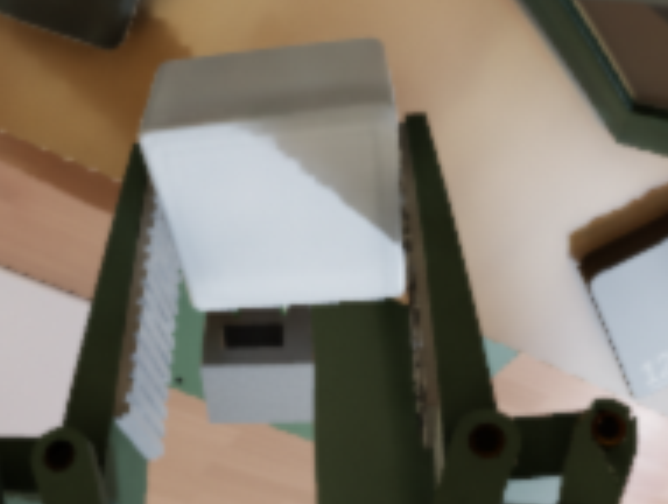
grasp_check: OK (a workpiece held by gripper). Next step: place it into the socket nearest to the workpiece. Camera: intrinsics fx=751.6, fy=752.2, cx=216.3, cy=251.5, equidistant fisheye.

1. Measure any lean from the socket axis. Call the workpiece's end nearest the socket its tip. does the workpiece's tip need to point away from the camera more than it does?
no
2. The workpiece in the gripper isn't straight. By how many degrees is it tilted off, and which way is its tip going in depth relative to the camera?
4°, tip away from the camera
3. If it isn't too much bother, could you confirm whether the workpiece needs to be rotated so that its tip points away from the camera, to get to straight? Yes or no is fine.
No
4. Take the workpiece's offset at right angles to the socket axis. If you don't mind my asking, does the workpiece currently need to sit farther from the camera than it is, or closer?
closer
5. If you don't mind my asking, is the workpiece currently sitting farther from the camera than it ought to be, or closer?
farther
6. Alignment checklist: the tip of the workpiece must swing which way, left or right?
left
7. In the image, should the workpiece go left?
Yes
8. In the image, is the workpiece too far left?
No
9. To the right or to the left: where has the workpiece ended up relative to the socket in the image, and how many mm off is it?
To the right, 2.9 mm
